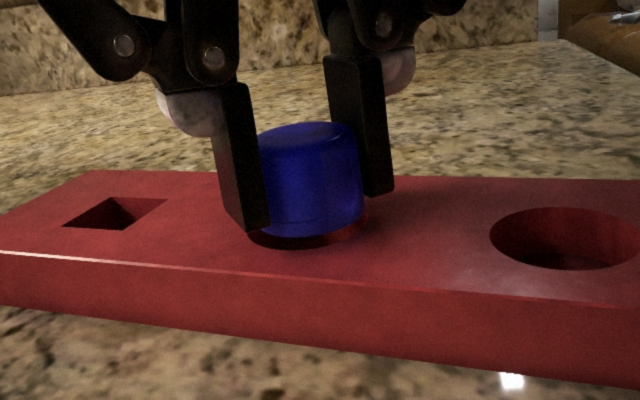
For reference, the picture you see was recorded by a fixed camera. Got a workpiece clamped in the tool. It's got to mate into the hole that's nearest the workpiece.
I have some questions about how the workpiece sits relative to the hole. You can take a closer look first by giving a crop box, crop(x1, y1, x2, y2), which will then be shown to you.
crop(200, 120, 430, 350)
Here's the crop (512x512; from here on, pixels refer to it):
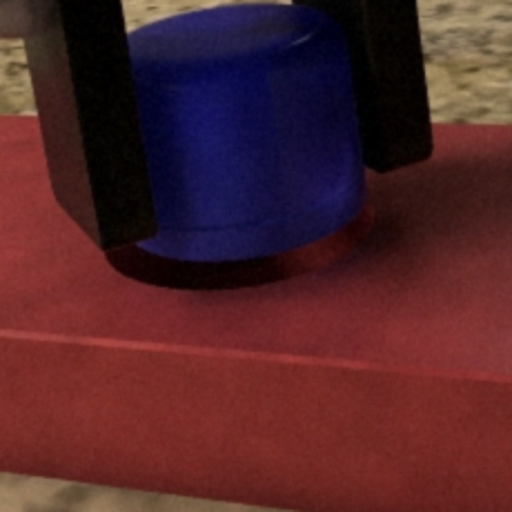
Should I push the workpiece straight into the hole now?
Yes. It's lined up and straight, so slide it straight in.
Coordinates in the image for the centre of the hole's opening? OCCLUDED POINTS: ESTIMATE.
(238, 227)
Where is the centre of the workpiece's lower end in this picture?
(246, 208)
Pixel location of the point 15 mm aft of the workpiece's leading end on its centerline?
(229, 96)
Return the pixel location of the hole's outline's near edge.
(246, 287)
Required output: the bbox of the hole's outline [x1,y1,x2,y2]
[103, 175, 374, 290]
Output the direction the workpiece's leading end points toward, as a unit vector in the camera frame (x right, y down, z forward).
[0.13, 0.92, 0.37]
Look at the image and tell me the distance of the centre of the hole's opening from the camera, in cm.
17.4 cm
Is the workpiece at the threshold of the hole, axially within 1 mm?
No
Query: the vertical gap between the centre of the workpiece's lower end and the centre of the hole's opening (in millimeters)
3
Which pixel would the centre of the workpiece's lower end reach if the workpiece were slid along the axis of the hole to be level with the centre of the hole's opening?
(249, 230)
